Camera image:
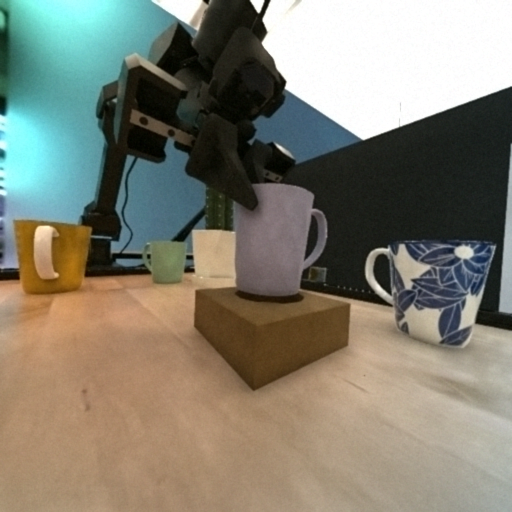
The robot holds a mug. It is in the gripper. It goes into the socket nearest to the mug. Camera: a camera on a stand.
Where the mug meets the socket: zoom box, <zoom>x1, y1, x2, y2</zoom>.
<zoom>190, 160, 360, 330</zoom>
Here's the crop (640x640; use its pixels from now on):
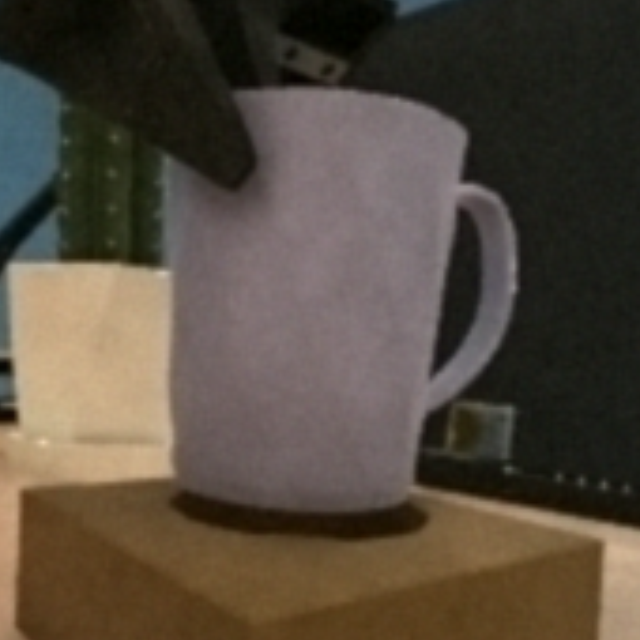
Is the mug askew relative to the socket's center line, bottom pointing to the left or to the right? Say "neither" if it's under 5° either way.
neither
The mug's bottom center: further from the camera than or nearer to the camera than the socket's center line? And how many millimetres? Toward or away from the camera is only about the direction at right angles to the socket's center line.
Hard to tell from this view: somewhere between 2.0 mm further and 23.0 mm further. I'd look again from closer, or from another side.
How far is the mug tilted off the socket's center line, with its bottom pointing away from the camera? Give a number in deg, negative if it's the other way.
1
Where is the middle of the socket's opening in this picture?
[298, 505]
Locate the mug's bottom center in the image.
[289, 482]
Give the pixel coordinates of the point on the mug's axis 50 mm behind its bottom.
[301, 313]
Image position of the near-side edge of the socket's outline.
[297, 540]
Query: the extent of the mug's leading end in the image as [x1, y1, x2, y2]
[173, 460, 407, 512]
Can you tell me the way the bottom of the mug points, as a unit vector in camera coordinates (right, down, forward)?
[-0.07, 1.00, 0.03]
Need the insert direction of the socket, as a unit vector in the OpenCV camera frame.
[-0.05, 1.00, 0.02]
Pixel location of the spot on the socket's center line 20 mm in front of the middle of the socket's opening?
[301, 436]
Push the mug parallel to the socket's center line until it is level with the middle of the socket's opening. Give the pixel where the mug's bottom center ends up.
[288, 500]
